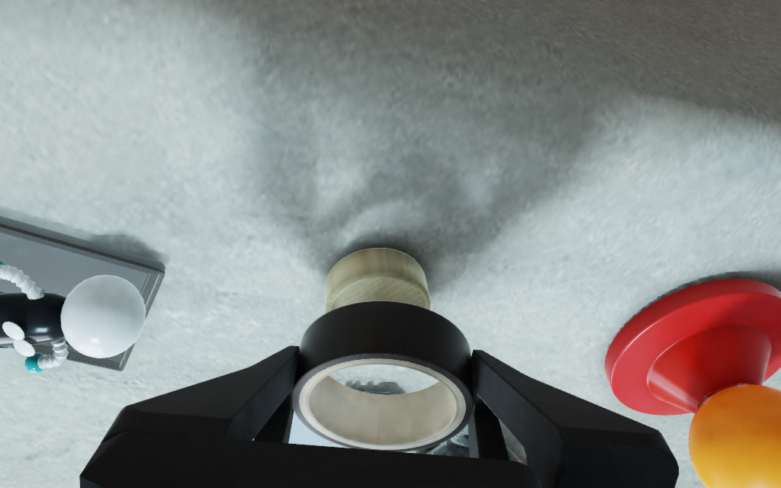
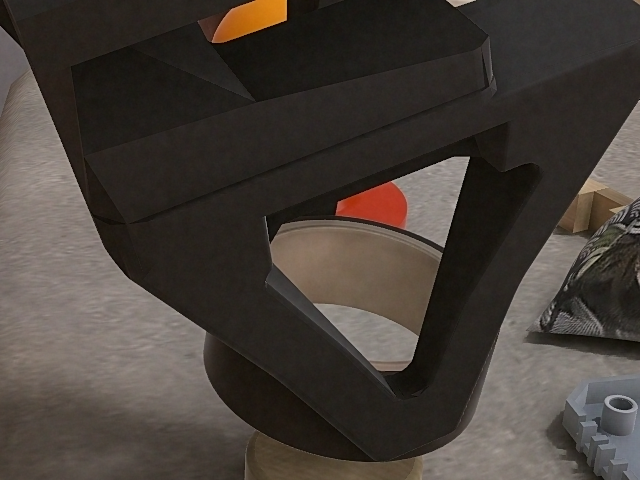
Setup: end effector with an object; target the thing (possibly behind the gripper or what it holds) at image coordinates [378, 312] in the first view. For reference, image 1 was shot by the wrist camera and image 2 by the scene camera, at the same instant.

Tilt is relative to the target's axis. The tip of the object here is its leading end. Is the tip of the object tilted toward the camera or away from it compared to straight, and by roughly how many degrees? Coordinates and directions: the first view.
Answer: Toward the camera, 3°
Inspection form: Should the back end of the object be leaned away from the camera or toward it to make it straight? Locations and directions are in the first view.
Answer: The back end should be leaned 3° toward the camera.
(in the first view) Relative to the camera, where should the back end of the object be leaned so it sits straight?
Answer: Toward the camera
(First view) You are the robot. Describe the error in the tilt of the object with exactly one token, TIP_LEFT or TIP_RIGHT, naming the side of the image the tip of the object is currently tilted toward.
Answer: TIP_RIGHT
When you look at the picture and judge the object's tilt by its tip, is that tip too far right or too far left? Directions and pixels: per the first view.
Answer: The tip is too far right.
